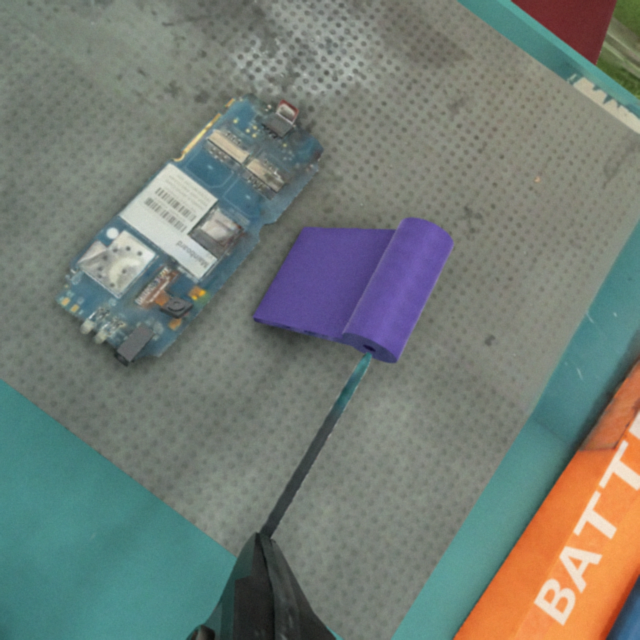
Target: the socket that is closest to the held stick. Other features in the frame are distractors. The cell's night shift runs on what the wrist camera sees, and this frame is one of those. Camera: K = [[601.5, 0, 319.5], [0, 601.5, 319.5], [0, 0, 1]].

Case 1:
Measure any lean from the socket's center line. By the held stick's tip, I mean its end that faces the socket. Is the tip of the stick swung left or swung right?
It's swung right.
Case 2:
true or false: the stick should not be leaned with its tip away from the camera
true
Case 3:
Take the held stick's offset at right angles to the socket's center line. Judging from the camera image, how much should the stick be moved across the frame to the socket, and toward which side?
1 mm toward the left
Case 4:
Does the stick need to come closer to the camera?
No.
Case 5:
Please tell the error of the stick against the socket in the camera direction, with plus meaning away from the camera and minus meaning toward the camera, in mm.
-4 mm
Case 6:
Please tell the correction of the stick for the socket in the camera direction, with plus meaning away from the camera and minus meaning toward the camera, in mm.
+4 mm
